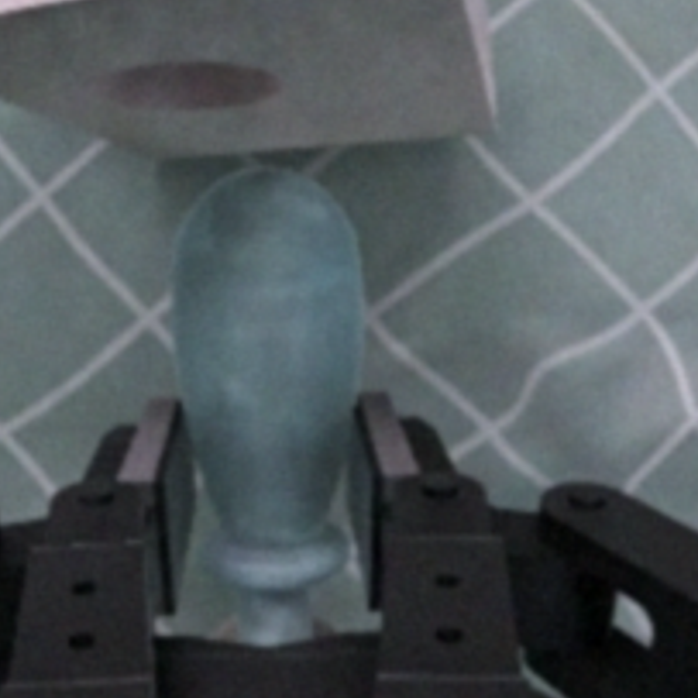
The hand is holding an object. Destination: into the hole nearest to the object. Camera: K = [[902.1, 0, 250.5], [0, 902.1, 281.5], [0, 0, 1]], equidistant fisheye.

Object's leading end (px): (263, 166)
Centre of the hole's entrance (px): (188, 88)
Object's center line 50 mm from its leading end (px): (271, 465)
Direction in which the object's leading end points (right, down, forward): [-0.03, -1.00, -0.06]
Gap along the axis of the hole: 14.3 mm
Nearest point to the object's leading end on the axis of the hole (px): (189, 170)
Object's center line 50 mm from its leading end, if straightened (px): (269, 472)
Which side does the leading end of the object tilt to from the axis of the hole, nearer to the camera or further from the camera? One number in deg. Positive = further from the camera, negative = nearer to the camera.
-7
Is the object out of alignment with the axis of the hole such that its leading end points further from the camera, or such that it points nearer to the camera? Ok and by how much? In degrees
Nearer, 7°
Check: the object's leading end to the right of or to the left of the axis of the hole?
Right
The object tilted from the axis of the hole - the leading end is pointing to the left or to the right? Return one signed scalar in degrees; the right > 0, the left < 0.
-1
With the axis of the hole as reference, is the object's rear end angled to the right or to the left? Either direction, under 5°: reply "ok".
ok
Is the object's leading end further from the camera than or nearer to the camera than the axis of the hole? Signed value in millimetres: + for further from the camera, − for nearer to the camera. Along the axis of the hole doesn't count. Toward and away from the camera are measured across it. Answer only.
-2.8
